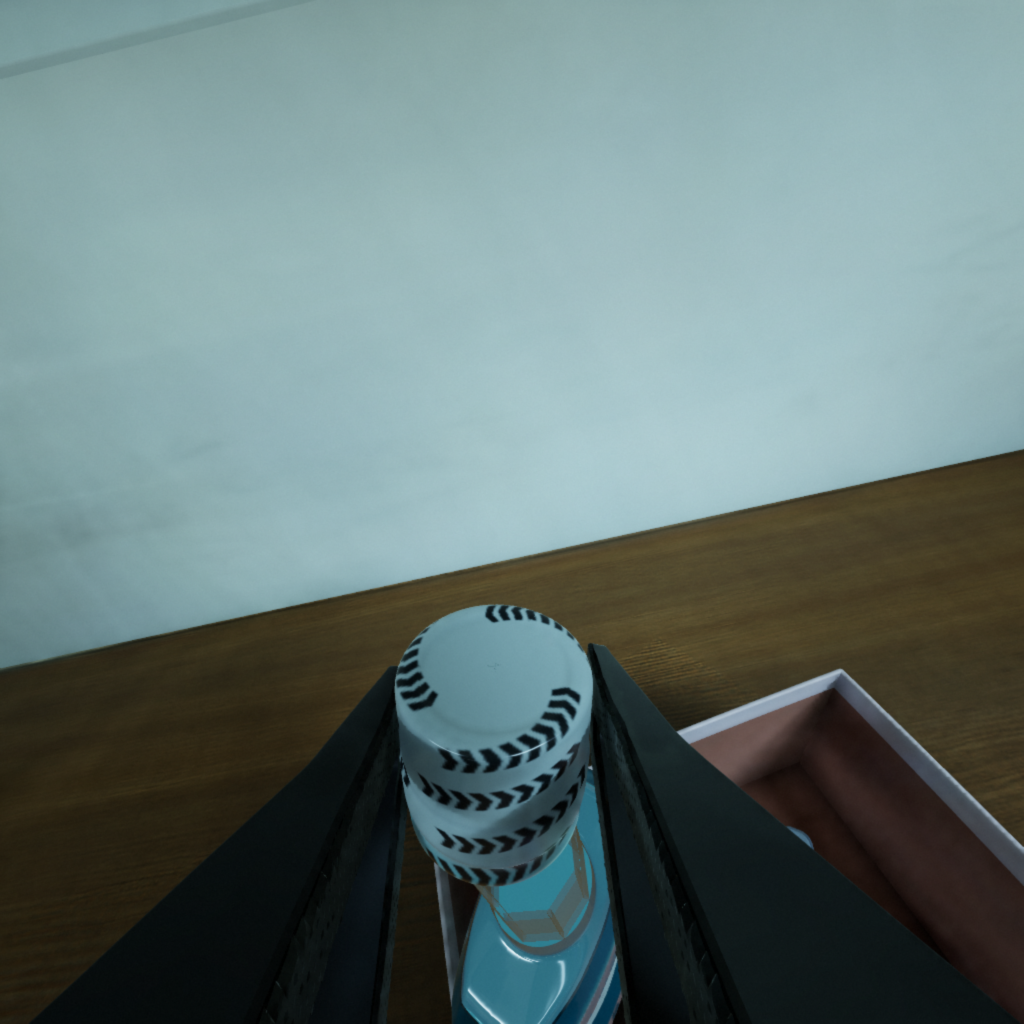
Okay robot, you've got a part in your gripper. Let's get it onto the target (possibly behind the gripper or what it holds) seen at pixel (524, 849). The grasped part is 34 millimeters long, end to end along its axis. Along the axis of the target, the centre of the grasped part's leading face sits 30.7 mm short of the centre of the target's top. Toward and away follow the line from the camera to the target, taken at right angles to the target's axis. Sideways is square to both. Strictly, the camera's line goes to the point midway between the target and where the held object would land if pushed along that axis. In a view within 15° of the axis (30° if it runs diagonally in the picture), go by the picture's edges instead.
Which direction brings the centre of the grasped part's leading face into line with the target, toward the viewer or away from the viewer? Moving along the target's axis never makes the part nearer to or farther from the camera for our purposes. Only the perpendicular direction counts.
toward
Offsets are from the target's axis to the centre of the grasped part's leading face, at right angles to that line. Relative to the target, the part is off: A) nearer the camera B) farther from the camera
B
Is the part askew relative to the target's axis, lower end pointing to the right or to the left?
left
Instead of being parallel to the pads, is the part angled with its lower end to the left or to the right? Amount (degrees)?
0 degrees
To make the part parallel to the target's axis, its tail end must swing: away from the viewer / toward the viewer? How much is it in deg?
toward, 3 degrees
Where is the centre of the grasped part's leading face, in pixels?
(495, 789)
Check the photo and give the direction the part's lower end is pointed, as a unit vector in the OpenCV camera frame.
[-0.01, 0.87, 0.49]
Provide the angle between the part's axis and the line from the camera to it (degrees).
30 degrees
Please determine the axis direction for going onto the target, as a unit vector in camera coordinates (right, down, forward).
[0.18, 0.76, 0.63]
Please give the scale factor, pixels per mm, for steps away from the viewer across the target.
4.9
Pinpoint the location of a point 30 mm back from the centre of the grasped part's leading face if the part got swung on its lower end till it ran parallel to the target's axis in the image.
(455, 713)
